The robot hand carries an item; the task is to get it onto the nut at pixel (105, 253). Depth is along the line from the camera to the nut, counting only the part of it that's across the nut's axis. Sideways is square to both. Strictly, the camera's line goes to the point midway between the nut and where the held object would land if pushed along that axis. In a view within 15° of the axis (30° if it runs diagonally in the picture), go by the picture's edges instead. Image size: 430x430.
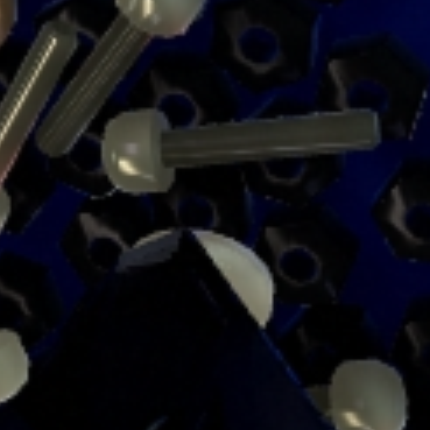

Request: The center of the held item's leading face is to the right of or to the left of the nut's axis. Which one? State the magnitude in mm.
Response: 7.1 mm right

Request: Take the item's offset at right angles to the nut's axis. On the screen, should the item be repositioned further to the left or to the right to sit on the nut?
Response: It should be repositioned further to the left.
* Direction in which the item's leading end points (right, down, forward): [0.19, -0.64, 0.74]

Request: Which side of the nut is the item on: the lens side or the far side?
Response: the lens side

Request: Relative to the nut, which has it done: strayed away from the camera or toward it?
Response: toward
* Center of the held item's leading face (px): [197, 281]
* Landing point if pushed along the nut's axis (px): [209, 256]
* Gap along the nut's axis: 3.6 mm
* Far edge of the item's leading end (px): [167, 323]

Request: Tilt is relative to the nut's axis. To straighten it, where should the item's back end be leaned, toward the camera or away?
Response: It should be leaned toward the camera.

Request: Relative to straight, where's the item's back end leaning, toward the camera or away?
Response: It's leaning away from the camera.

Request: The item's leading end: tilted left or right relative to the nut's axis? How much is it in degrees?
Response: 13° left
